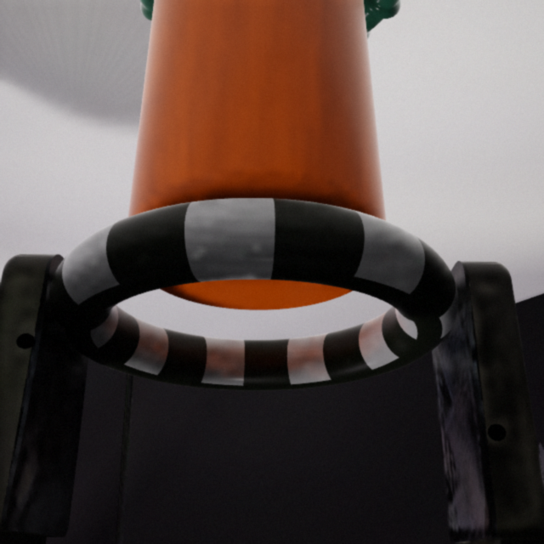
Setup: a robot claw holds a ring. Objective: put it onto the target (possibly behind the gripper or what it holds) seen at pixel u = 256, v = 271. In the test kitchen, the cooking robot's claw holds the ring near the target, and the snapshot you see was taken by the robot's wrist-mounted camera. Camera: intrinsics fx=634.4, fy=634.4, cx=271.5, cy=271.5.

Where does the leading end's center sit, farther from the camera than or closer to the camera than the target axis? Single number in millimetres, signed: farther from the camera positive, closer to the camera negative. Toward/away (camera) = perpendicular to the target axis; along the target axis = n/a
+2.1

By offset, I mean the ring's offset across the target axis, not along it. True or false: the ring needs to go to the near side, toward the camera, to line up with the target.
True

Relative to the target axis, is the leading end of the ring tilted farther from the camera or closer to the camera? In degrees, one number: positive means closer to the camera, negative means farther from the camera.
-0.3
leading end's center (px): (255, 287)
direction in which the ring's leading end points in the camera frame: [-0.01, -0.91, 0.42]
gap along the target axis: 1.9 mm
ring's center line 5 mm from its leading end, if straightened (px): (254, 317)
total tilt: 0.3 degrees
